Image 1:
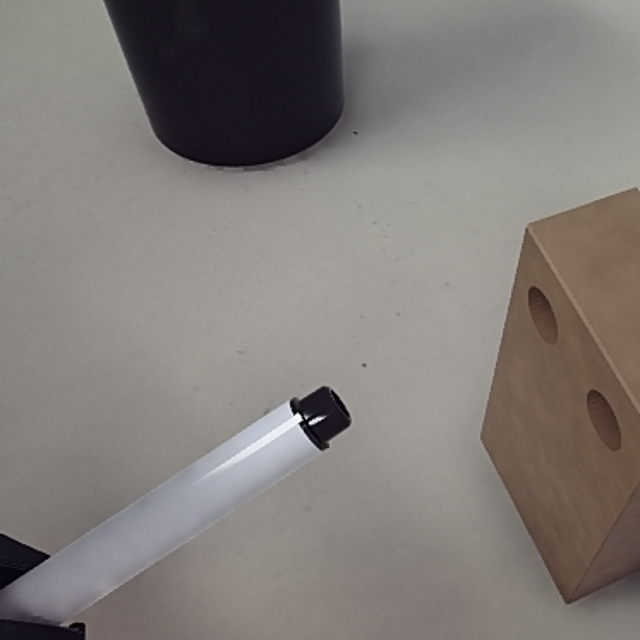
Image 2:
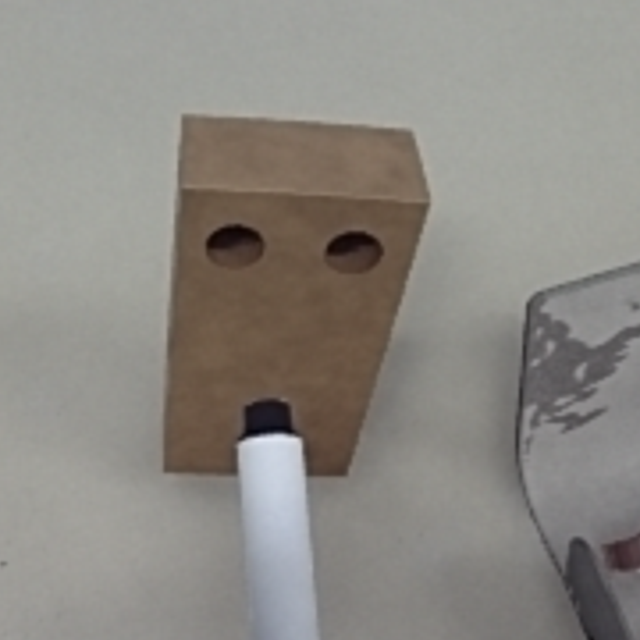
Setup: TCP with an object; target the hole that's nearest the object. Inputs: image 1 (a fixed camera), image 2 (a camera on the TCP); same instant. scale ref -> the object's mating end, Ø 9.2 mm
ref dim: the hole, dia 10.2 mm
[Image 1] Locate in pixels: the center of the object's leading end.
[340, 403]
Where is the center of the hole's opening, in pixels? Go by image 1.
[542, 315]
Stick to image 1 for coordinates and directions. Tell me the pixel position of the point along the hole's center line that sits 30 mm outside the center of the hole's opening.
[371, 380]
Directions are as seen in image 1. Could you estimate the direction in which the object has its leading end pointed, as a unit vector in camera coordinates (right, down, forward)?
[0.83, -0.55, 0.01]
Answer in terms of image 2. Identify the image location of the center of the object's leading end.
[266, 405]
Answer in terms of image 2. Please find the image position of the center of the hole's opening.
[235, 247]
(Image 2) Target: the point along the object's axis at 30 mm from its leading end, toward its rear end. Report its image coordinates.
[283, 611]
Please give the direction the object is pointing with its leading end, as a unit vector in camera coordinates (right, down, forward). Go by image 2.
[-0.08, -0.98, 0.17]
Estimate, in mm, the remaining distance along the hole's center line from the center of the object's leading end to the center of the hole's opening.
36.2 mm
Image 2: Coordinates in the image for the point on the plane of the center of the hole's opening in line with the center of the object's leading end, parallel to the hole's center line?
[254, 237]
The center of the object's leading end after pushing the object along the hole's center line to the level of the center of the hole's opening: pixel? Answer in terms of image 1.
[553, 322]
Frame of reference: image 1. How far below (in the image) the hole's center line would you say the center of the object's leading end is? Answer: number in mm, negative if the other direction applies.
1.7
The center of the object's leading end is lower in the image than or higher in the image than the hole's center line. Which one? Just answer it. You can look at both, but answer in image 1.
lower
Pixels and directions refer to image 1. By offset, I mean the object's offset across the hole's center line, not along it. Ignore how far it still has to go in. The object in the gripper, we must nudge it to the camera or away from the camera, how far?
Away from the camera, 3.5 mm.
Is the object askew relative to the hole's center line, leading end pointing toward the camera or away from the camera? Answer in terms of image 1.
toward
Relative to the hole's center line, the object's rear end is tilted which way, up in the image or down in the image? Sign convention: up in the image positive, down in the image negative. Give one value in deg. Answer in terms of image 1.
-13
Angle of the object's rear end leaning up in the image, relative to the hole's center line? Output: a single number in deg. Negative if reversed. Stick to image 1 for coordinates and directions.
-13
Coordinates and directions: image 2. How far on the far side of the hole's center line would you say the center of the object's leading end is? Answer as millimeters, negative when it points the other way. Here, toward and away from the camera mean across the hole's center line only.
-2.0
